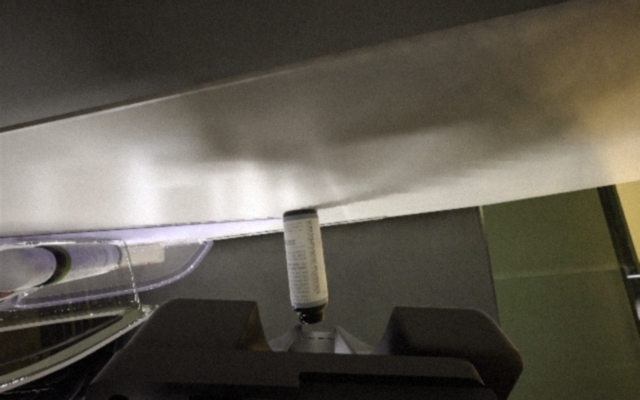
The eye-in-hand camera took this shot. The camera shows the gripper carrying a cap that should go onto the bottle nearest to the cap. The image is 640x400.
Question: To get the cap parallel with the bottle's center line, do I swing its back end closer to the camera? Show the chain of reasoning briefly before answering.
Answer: Leading end at [318, 332]
10 mm back along its center line: [317, 351]
If it were straight, that would be at [320, 349]
The difference has a component of 3.2 px closer to the camera
At about 0.82 px/mm, that's 3.2 / 0.82 = 3.9 mm
Its back end leans asin(3.9 / 10) = 23° that way, so its leading end points farther from the camera
Final answer: No
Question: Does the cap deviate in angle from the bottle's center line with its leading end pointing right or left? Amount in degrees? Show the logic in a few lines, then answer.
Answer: Leading end at [318, 332]
10 mm back along its center line: [317, 351]
If it were straight, that would be at [320, 349]
The difference has a component of 2.8 px left
At about 1.64 px/mm, that's 2.8 / 1.64 = 1.7 mm
Its back end leans asin(1.7 / 10) = 10° that way, so its leading end points right
Final answer: Right, 10 degrees
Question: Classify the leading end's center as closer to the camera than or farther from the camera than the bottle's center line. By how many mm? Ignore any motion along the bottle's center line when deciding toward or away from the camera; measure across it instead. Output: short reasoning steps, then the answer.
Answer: Leading end at [318, 332], bottle at [311, 319]
Gap along the axis ≈ 7.6 mm
Pushed straight on, it lands at [316, 319]
Its miss has a component of 1.2 px closer to the camera
Scale that way ≈ 0.59 px/mm
Offset = 1.2 / 0.59 = 2.0 mm
Final answer: Closer, 2.0 mm
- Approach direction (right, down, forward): [-0.12, -0.98, 0.13]
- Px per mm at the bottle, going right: 1.6
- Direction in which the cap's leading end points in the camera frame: [0.04, -0.86, 0.51]
